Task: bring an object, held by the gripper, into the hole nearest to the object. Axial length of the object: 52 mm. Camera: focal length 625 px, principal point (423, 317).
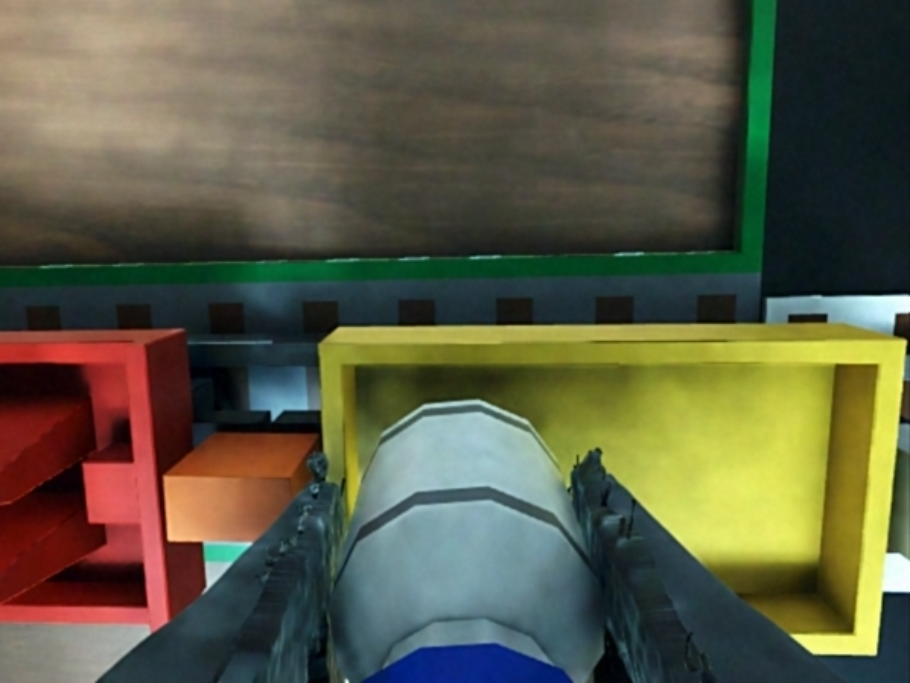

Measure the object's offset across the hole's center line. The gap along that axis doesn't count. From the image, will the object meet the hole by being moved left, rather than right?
No

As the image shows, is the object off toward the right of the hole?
No

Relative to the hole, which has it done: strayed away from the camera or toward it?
toward

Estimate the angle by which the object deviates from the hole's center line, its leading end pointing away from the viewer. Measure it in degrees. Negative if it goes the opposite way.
-7

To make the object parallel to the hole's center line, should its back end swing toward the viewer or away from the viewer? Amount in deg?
Toward, 7°
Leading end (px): (461, 490)
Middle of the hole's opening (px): (600, 501)
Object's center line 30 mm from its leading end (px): (465, 624)
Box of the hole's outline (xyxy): [341, 362, 880, 635]
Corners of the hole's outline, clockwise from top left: (341, 364), (880, 362), (856, 635), (351, 624)
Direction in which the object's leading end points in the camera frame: [0.04, -0.27, 0.96]
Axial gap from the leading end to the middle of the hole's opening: 5 mm
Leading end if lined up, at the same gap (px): (606, 513)
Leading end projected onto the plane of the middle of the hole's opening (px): (461, 478)
